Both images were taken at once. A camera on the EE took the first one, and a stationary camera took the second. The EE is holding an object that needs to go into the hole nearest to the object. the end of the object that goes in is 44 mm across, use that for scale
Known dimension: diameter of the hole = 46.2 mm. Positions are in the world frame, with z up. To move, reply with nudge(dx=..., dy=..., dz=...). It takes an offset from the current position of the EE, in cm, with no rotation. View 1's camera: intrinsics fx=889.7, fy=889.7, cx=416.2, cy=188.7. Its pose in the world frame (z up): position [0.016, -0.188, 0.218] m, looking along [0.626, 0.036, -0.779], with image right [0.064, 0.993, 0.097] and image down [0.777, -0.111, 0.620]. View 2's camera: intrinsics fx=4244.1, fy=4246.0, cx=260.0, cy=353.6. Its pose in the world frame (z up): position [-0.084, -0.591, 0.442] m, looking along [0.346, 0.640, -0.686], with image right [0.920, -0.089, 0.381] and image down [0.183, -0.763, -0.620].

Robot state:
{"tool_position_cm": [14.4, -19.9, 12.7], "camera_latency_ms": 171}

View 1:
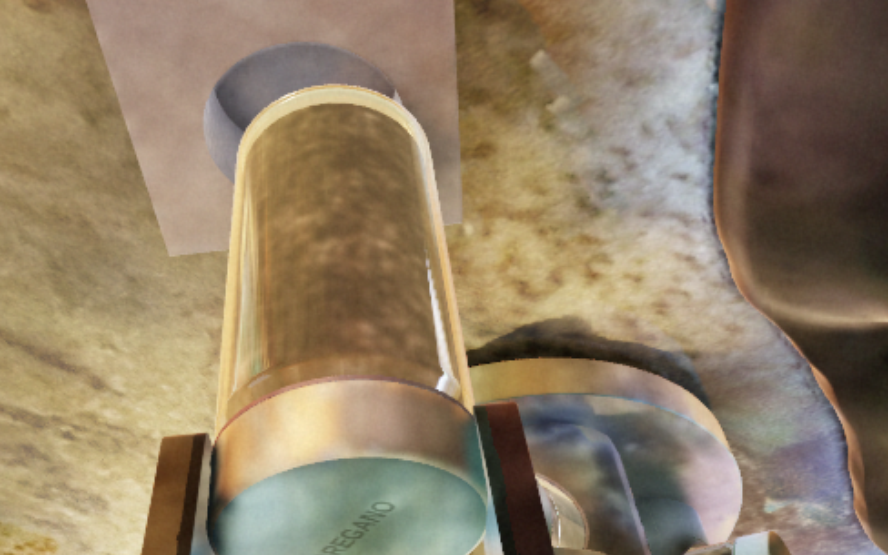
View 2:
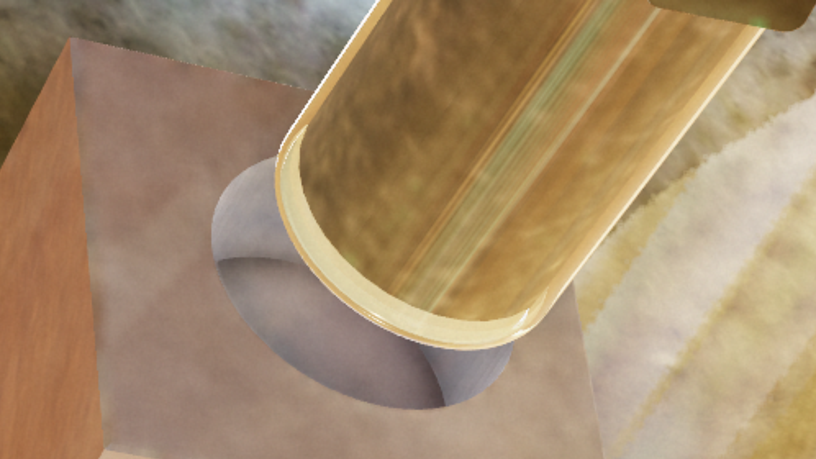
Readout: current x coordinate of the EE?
14.4 cm
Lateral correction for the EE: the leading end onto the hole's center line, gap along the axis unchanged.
nudge(dx=-0.5, dy=-0.6, dz=0.0)
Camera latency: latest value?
171 ms
